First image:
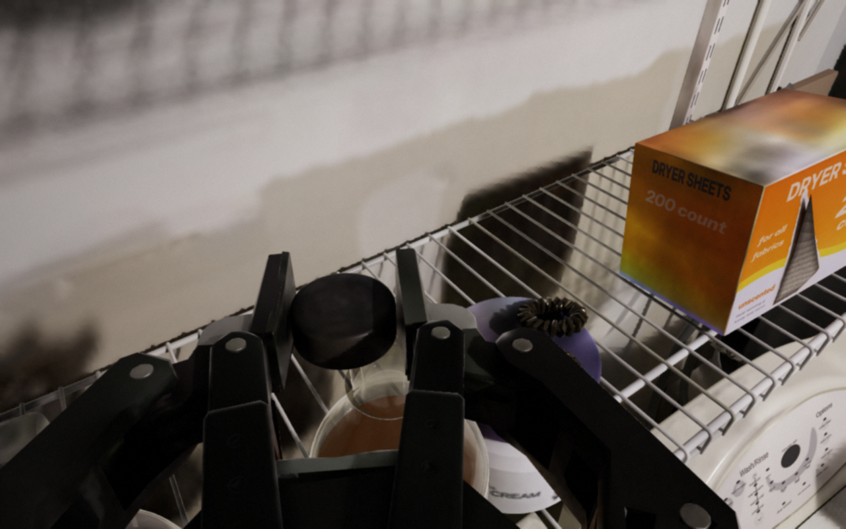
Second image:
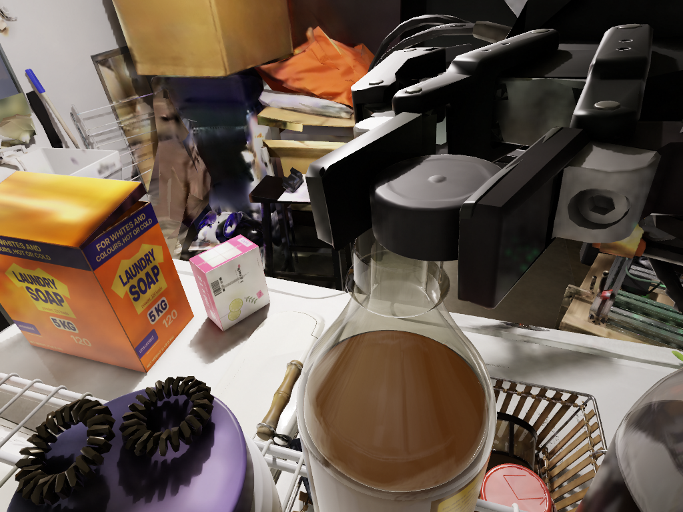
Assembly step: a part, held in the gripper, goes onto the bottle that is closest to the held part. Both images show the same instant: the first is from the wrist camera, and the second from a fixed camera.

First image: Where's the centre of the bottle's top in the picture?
(387, 353)

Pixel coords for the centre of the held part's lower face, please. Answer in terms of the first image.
(345, 332)

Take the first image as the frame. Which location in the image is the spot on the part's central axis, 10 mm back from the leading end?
(343, 306)

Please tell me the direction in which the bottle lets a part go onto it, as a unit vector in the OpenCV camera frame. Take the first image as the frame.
[0.02, 0.77, 0.64]

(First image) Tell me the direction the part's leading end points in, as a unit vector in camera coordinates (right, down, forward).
[-0.03, 0.81, 0.59]

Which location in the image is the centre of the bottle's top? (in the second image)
(397, 243)

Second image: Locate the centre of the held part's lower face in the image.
(437, 224)

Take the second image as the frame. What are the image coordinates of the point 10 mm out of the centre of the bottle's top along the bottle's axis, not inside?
(398, 209)

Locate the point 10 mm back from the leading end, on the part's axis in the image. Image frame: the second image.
(437, 185)

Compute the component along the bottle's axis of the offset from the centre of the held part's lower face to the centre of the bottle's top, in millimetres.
10.4 mm

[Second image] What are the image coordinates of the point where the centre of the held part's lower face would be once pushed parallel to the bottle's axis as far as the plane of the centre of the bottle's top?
(434, 260)

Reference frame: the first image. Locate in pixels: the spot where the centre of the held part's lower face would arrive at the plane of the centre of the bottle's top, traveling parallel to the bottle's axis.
(349, 355)

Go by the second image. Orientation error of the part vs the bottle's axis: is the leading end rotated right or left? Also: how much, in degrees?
Right, 4°

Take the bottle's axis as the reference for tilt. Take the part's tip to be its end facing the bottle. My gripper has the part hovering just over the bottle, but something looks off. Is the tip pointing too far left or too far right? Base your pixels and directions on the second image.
Too far right.

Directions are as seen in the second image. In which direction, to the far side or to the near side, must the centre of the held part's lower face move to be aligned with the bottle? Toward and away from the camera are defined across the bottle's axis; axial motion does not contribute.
Far side

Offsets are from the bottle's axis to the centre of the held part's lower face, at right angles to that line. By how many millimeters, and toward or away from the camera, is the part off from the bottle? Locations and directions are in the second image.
7.2 mm toward the camera.

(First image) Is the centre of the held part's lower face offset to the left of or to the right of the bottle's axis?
Left

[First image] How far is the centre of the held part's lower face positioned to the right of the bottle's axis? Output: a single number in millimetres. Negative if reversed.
-11.7
